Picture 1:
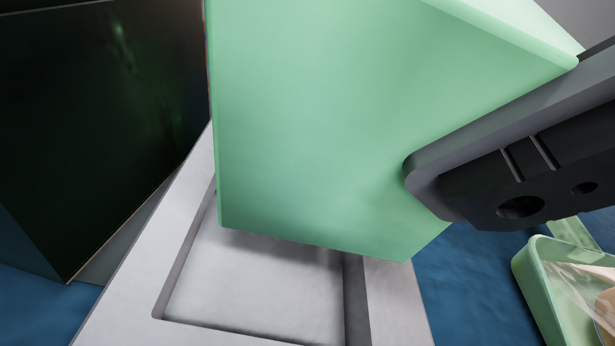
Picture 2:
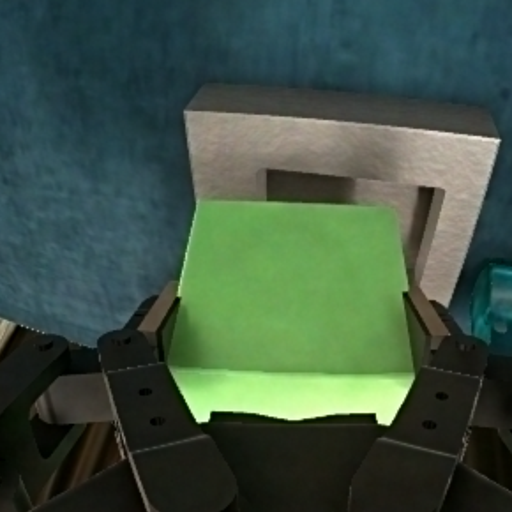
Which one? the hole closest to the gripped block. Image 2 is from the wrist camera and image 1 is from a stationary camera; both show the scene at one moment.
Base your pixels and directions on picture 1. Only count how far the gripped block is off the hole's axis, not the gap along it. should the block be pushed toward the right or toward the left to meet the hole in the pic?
toward the left
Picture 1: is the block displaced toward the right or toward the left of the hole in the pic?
toward the right
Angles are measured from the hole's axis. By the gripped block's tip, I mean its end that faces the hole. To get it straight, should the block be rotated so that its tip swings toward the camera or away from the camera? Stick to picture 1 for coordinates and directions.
Toward the camera
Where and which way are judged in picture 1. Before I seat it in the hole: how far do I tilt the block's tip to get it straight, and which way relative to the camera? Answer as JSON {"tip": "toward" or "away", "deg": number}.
{"tip": "toward", "deg": 7}
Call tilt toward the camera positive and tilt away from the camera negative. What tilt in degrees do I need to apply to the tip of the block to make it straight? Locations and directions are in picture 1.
+7°
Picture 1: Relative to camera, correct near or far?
Near
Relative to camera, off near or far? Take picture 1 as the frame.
Far
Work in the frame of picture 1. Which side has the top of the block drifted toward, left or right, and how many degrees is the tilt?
Left, 4°
